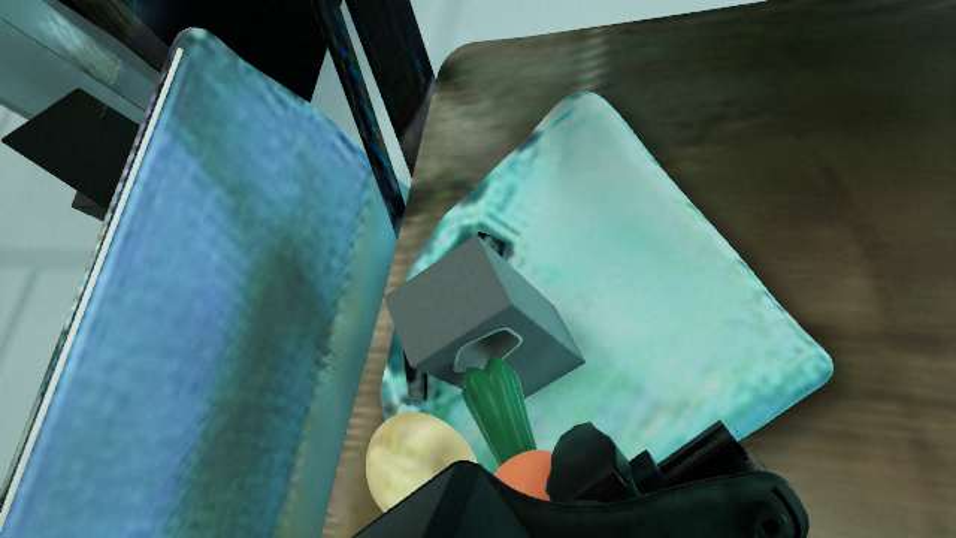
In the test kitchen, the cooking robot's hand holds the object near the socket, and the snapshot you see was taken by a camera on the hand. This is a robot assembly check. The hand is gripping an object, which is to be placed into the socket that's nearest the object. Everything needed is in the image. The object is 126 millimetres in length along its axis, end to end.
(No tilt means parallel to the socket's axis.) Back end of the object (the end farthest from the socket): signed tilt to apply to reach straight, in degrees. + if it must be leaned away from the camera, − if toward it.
10°
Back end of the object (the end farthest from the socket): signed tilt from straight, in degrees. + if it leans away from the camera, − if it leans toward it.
-10°
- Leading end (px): (483, 371)
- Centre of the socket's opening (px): (487, 351)
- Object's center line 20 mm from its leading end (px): (508, 427)
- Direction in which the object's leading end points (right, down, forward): [-0.33, -0.67, 0.67]
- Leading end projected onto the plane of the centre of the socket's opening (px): (476, 355)
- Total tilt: 10°
